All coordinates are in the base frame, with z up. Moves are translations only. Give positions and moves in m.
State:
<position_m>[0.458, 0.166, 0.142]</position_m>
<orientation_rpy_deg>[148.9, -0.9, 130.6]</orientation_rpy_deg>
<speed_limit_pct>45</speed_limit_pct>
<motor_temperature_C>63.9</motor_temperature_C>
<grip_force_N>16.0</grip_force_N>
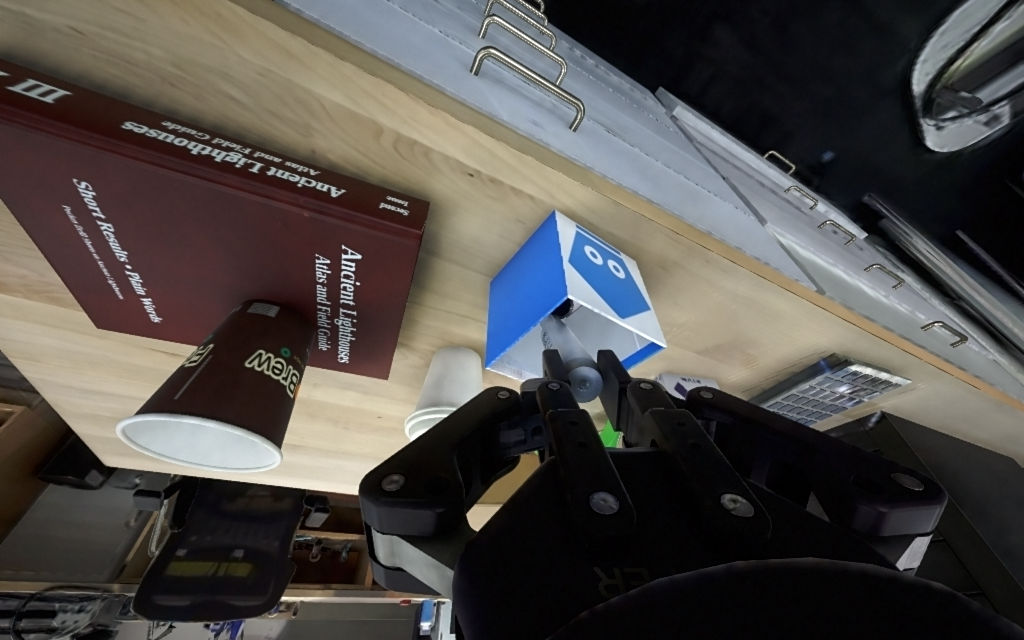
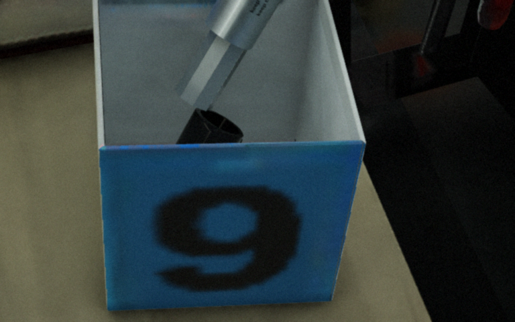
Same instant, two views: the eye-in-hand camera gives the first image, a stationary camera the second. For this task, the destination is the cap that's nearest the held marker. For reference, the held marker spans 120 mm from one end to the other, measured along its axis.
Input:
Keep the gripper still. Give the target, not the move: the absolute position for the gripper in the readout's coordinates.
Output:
[0.458, 0.166, 0.142]
